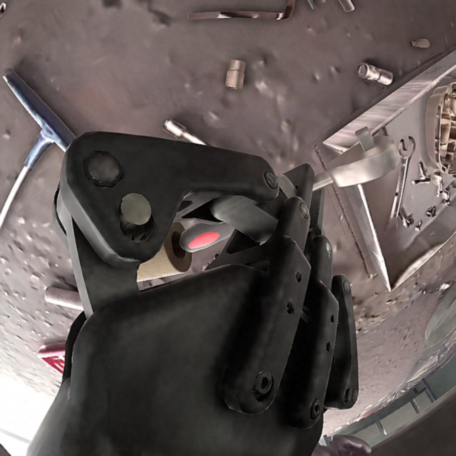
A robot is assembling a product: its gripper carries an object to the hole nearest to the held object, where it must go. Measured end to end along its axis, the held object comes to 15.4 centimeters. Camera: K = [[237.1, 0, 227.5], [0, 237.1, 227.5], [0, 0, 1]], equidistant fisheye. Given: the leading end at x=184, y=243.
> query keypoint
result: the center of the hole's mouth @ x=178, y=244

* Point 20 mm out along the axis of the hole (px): x=201, y=238
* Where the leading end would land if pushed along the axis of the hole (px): x=178, y=244
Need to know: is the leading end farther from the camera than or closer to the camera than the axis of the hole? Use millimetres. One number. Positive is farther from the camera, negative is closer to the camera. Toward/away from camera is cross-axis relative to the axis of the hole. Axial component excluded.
0.1
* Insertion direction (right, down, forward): [-0.93, 0.25, 0.26]
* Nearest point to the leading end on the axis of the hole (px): x=184, y=243
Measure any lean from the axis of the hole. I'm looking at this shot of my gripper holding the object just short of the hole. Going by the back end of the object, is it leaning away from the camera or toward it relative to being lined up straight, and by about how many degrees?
Toward the camera, 27°
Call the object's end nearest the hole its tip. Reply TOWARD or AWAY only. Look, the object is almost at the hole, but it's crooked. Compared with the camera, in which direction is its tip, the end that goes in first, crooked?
AWAY
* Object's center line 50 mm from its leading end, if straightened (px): x=245, y=227
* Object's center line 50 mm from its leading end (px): x=228, y=222
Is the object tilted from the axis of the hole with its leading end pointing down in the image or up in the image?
Down
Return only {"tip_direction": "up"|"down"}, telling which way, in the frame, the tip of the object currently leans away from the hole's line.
{"tip_direction": "down"}
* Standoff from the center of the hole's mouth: 5.0 mm
